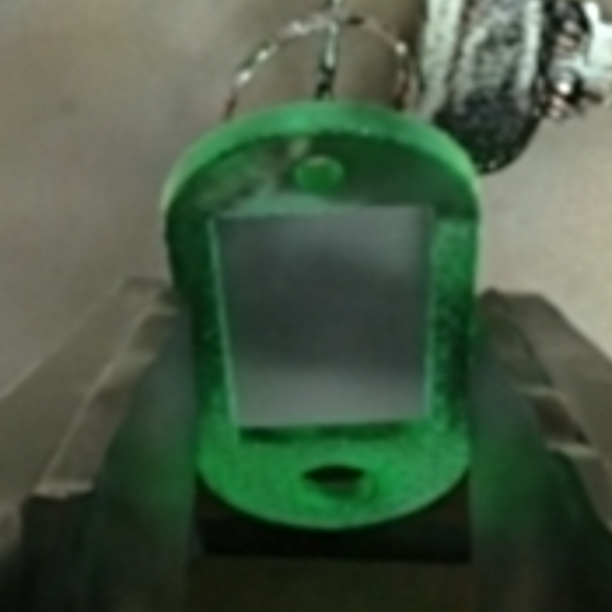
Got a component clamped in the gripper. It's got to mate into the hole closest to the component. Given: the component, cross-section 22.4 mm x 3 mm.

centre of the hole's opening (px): x=333, y=538
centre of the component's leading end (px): x=336, y=516
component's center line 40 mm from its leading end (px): x=320, y=204
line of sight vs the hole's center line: 36 degrees
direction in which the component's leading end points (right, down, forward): [0.06, 0.62, 0.78]
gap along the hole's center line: 2.8 mm
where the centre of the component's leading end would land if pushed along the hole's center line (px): x=337, y=535
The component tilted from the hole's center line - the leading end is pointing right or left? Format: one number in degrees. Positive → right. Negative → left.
-1
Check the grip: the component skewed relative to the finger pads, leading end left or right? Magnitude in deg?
right, 3 degrees
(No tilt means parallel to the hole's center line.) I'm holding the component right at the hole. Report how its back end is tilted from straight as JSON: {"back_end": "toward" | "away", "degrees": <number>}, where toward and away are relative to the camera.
{"back_end": "toward", "degrees": 4}
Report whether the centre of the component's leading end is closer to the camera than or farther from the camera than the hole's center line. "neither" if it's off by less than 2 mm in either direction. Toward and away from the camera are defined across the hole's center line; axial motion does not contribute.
neither
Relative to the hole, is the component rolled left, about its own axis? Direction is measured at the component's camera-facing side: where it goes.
no
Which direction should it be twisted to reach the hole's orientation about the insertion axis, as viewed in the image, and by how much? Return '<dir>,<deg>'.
clockwise,6
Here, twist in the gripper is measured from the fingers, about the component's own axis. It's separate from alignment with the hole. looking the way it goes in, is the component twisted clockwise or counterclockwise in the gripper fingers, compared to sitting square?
counterclockwise
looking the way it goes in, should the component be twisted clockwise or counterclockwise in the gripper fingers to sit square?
clockwise
